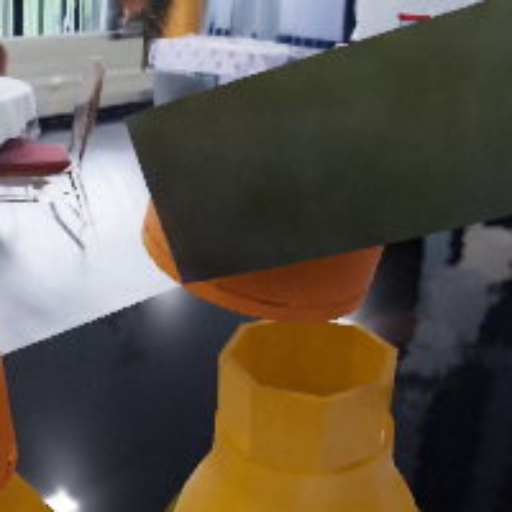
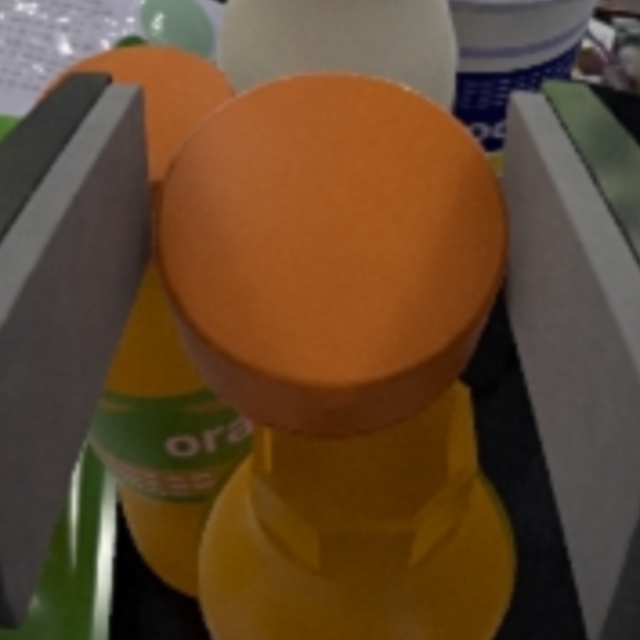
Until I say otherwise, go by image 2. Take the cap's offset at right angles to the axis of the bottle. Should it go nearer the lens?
Yes
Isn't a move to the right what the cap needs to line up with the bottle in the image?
Yes
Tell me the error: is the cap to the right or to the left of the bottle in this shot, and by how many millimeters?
To the left, 4 millimeters
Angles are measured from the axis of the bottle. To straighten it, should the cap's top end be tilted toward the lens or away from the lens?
Away from the lens, 14 degrees.
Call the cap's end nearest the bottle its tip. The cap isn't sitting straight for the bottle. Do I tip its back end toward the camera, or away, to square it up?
Away
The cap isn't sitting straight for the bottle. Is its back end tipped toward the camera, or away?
Toward
